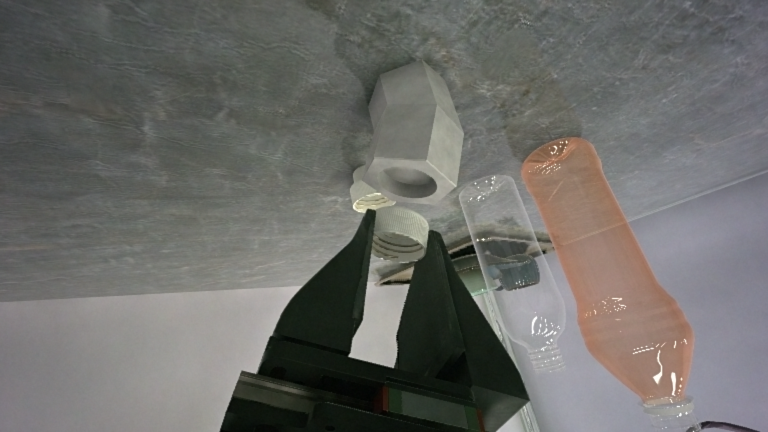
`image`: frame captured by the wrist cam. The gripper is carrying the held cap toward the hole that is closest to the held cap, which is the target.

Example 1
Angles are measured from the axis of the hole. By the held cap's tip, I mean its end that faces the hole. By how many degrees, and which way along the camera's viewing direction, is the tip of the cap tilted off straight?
9° away from the camera
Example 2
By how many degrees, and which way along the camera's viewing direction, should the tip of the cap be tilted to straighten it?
9° toward the camera
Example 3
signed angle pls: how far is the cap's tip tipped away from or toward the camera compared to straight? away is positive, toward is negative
+9°
